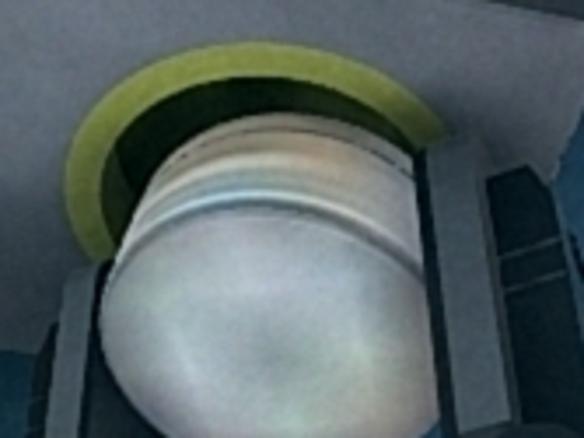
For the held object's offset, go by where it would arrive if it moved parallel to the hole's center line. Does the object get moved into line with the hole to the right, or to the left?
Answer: left

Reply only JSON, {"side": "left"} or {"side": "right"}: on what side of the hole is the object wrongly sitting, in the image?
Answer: {"side": "right"}

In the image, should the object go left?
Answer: Yes

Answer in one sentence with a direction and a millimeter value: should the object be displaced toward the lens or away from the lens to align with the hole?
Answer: It should be displaced 3 mm toward the lens.

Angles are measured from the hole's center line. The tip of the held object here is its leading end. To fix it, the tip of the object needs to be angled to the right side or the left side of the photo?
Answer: It needs to be angled to the left side.

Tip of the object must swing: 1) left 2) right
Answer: 1

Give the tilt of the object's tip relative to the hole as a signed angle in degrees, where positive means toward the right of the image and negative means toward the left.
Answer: +6°

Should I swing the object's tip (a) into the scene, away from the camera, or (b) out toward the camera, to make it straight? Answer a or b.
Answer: b

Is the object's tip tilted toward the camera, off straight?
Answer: No.
